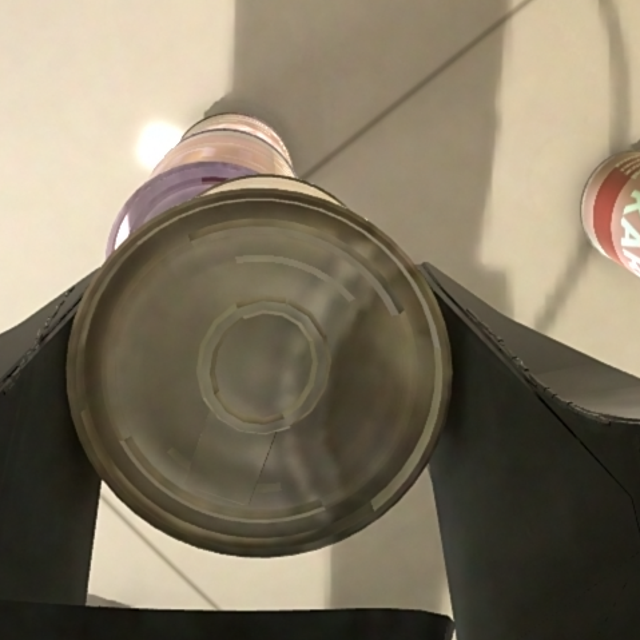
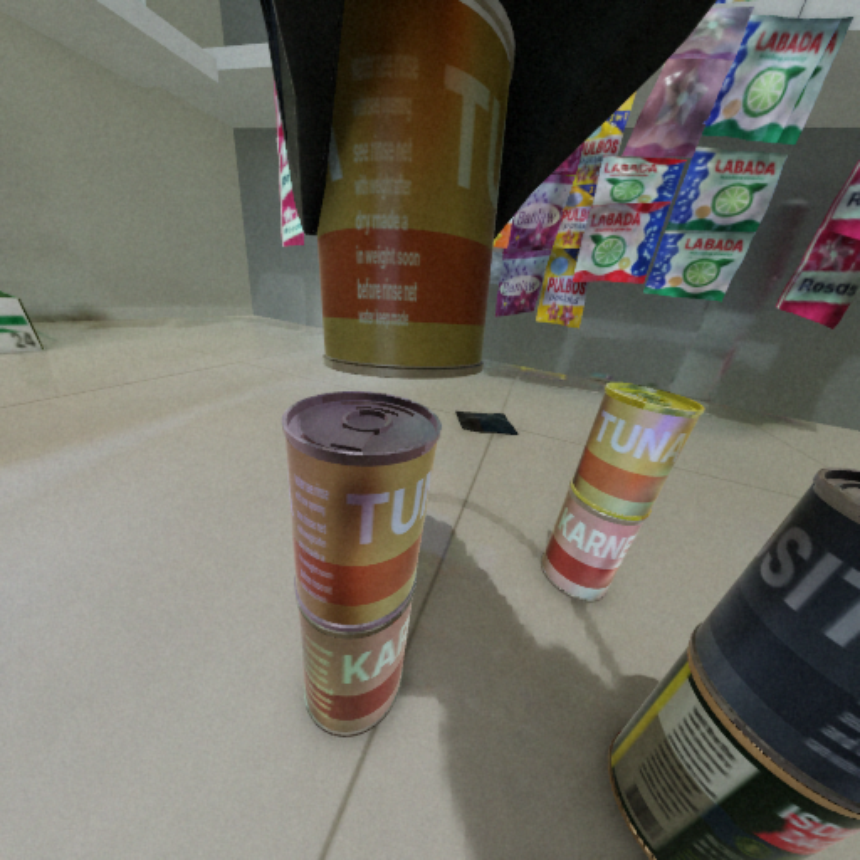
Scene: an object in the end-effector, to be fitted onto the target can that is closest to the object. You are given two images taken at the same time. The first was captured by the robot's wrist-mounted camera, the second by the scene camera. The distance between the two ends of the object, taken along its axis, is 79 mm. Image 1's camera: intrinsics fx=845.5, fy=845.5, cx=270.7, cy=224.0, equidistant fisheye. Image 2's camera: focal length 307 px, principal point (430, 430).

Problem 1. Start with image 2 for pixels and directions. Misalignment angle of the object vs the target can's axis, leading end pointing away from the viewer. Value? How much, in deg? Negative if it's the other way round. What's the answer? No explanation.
-6
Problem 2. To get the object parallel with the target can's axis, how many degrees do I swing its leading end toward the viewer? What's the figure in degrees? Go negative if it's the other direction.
-6
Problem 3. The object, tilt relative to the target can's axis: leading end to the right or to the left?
Right
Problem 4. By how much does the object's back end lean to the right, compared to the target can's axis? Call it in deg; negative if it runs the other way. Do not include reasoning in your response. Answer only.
-4
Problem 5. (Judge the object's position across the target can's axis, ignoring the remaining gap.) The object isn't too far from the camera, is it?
Yes, it is.
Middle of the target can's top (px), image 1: (211, 268)
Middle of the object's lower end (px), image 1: (265, 291)
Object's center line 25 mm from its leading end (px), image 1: (263, 312)
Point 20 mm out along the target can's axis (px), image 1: (206, 291)
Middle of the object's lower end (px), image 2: (404, 365)
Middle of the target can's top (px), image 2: (366, 415)
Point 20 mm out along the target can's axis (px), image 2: (368, 358)
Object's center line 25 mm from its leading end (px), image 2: (406, 286)
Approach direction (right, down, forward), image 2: [-0.13, 0.90, 0.41]
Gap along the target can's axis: 0.0179 m
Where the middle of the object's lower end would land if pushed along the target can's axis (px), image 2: (400, 412)
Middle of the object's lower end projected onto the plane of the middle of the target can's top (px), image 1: (264, 271)
